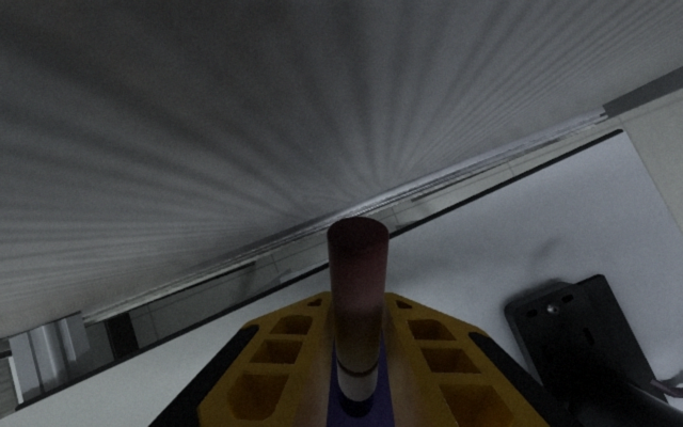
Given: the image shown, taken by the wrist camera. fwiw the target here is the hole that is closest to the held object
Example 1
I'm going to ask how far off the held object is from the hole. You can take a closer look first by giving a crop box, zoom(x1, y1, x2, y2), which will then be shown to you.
zoom(240, 207, 460, 427)
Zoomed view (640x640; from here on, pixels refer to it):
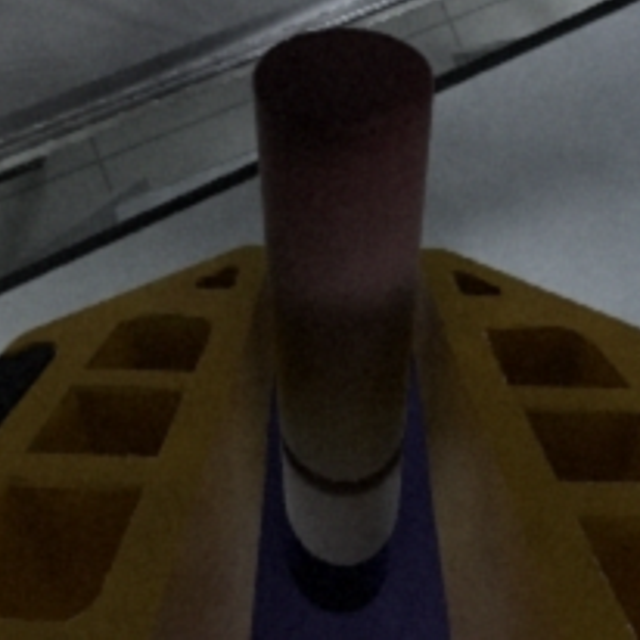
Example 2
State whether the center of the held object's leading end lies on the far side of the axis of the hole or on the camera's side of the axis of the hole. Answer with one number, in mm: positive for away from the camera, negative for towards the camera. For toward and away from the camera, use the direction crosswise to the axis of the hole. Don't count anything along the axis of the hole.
-2.1
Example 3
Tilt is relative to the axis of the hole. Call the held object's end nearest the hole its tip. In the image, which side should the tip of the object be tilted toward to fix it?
Left
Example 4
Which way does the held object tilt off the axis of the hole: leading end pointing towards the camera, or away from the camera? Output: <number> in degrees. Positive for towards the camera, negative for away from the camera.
-2
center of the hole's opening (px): (336, 543)
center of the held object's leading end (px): (341, 496)
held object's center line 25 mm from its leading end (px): (341, 412)
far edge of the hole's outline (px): (345, 484)
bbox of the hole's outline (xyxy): [283, 482, 389, 613]
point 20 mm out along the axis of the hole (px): (345, 485)
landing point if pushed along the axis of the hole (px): (332, 555)
